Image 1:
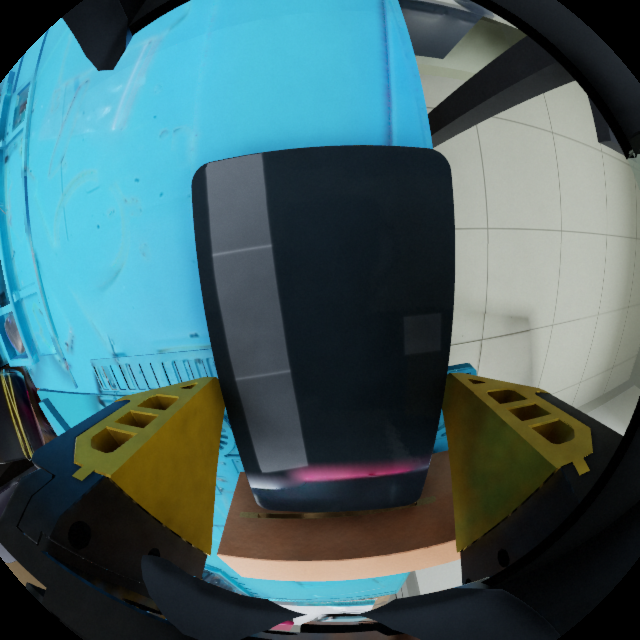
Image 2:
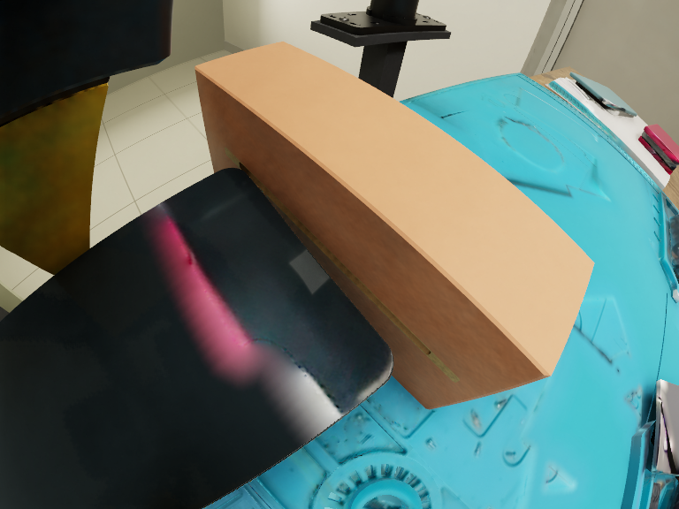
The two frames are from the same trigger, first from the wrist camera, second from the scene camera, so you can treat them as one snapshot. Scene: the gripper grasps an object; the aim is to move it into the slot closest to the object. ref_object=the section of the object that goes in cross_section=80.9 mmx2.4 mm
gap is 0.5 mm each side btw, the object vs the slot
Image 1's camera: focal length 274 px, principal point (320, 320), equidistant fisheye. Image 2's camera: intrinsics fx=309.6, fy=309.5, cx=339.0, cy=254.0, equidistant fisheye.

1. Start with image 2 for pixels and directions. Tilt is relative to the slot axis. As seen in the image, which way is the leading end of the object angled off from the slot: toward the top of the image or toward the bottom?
bottom
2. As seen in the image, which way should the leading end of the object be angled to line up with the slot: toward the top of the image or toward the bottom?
top
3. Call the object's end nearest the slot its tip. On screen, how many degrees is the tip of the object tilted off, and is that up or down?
2°, down
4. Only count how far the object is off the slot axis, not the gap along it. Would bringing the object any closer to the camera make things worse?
No
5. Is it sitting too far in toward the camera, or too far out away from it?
Too far out away from it
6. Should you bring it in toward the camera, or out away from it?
In toward the camera
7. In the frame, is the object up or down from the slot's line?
It's up from the line in the frame.
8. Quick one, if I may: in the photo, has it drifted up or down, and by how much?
Up, 1.2 mm
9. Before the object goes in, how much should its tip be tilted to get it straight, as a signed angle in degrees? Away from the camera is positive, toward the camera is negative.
+5°
